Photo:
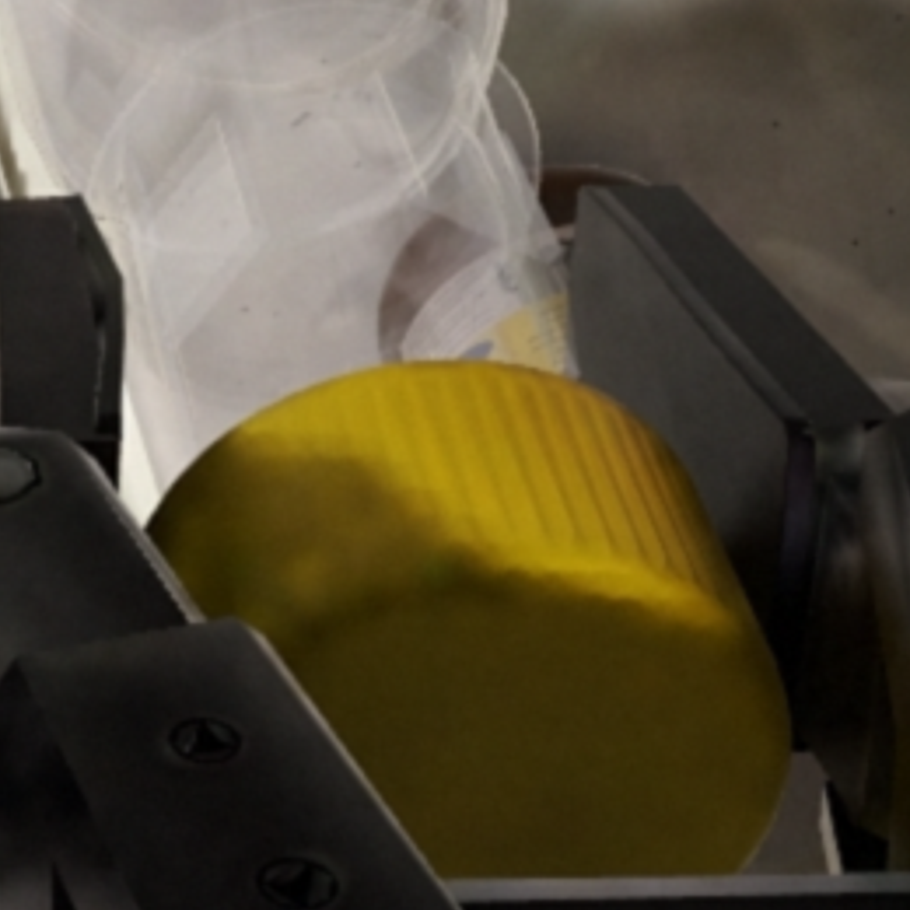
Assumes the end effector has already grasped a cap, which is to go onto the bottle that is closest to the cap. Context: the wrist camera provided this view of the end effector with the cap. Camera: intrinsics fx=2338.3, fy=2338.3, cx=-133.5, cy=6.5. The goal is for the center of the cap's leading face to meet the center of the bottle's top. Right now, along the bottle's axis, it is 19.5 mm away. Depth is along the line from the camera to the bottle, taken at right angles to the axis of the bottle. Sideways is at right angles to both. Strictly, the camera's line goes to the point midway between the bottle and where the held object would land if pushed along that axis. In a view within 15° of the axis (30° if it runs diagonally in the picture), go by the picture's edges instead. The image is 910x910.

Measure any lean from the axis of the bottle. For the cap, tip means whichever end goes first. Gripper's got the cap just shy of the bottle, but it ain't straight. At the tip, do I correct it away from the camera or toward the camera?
Toward

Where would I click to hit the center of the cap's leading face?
(413, 585)

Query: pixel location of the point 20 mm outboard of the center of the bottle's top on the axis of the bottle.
(445, 586)

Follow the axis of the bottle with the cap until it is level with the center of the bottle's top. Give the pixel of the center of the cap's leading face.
(342, 368)

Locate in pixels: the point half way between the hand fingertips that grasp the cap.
(325, 308)
